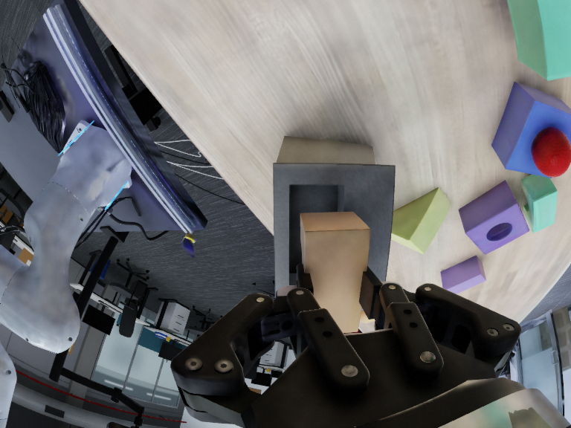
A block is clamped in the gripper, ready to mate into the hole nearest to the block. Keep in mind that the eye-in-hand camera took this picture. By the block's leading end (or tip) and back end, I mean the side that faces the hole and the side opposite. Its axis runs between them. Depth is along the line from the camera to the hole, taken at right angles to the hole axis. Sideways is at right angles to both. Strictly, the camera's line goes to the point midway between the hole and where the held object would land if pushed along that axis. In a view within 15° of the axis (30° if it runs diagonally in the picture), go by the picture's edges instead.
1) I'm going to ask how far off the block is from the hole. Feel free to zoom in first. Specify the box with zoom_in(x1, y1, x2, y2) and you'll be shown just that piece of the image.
zoom_in(200, 110, 420, 330)
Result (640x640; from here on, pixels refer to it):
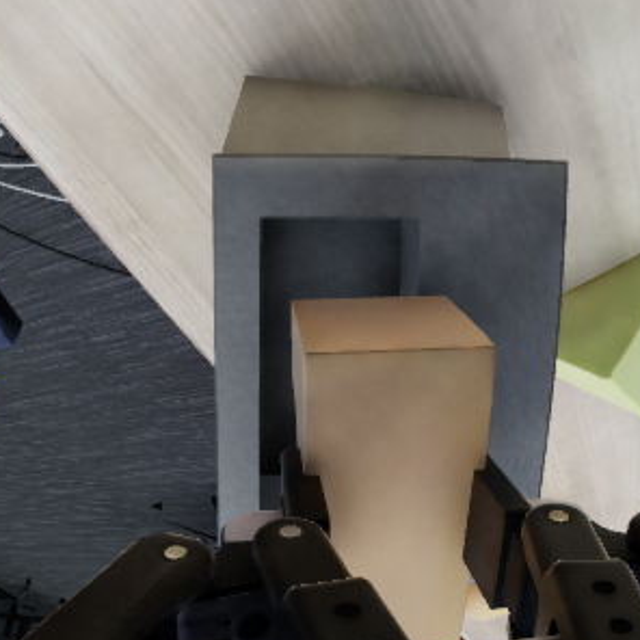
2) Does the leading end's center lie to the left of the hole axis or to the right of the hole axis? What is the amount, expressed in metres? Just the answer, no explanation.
0.0003 m right
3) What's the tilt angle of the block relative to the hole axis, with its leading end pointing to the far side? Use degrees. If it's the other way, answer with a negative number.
-5
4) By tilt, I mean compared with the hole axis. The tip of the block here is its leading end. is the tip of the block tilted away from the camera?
no
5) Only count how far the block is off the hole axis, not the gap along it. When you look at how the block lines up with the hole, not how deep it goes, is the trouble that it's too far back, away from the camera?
Yes
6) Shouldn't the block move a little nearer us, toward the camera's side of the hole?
Yes
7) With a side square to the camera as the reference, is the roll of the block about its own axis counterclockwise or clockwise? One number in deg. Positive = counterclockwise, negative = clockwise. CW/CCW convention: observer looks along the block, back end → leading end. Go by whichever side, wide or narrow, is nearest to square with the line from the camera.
-19
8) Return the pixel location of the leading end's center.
[364, 440]
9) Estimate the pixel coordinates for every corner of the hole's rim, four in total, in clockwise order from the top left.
[258, 216], [420, 217], [405, 507], [258, 510]
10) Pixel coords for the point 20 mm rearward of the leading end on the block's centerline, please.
[378, 478]
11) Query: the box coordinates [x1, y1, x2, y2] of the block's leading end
[289, 294, 445, 564]
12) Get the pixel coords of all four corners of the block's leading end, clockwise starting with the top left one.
[289, 298], [445, 294], [425, 556], [290, 564]
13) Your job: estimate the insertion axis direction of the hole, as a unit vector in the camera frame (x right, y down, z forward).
[0.01, -0.19, 0.98]
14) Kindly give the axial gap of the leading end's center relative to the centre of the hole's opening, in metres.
0.0045
